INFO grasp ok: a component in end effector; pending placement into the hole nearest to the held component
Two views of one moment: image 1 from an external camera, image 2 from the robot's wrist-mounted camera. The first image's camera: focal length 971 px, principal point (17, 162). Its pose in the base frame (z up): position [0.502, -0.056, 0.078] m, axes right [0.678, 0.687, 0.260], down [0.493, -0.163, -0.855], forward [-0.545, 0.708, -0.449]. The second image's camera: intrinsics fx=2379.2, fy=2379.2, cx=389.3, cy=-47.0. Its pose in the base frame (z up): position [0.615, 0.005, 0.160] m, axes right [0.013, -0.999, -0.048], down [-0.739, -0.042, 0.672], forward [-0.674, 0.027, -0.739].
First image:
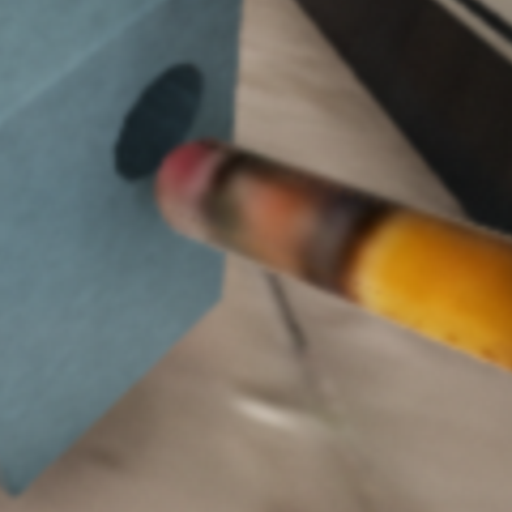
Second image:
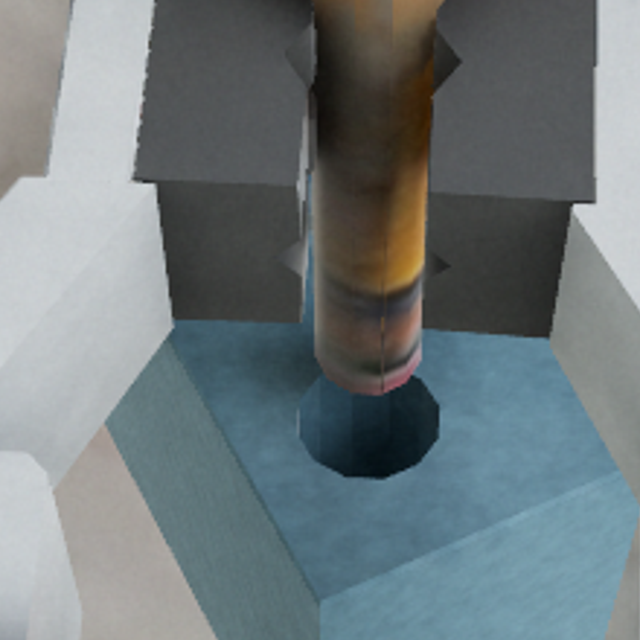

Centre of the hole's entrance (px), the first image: (160, 123)
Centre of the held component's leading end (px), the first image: (176, 178)
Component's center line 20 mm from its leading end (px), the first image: (406, 264)
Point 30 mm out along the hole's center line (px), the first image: (500, 334)
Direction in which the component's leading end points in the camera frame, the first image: [-0.71, -0.29, 0.64]
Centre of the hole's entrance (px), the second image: (368, 419)
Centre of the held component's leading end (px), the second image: (368, 356)
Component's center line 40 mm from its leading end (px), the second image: (374, 85)
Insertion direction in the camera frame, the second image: [-0.01, 0.74, 0.67]
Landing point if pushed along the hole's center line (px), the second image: (367, 381)
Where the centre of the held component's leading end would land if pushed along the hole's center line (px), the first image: (147, 159)

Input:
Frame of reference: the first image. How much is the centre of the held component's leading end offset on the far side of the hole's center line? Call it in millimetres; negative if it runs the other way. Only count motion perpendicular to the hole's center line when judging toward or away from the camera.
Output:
2

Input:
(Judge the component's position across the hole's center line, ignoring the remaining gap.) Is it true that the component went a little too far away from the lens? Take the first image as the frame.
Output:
Yes

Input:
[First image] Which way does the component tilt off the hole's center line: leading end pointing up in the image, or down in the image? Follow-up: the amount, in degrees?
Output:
Down, 11°

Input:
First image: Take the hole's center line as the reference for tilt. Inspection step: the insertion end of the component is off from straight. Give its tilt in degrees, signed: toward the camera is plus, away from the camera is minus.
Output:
-7°
